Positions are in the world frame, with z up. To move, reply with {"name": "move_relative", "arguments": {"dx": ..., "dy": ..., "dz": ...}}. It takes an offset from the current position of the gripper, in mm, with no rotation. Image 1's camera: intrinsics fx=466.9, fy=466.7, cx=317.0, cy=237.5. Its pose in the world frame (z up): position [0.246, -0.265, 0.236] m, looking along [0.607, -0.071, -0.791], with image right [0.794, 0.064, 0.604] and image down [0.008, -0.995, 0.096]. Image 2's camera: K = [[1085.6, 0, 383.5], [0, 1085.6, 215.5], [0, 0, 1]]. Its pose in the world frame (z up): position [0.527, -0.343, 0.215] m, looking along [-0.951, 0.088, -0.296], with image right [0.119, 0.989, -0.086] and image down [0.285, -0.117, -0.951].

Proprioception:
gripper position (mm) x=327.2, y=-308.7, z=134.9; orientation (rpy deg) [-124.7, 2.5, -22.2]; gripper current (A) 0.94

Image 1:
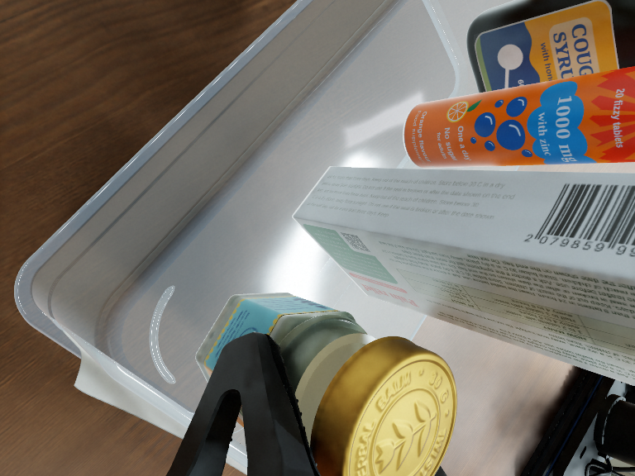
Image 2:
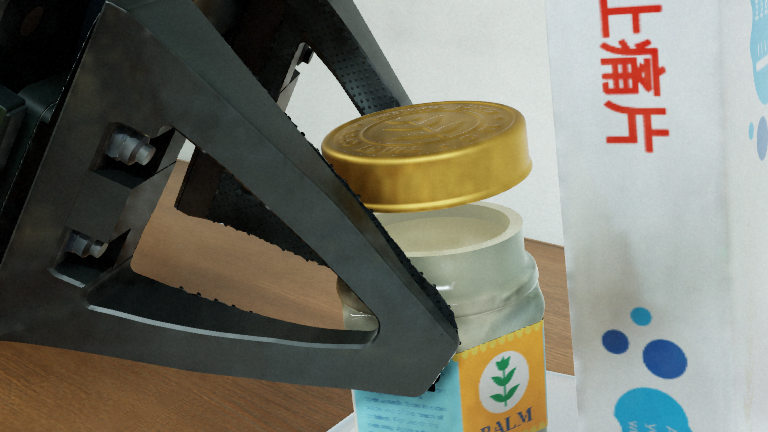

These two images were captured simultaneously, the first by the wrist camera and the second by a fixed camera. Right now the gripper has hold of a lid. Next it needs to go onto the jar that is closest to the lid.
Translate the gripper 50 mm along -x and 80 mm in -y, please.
{"name": "move_relative", "arguments": {"dx": -50.0, "dy": -80.0, "dz": 0.0}}
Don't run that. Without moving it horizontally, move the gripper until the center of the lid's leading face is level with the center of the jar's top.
{"name": "move_relative", "arguments": {"dx": 0.0, "dy": 0.0, "dz": -9.8}}
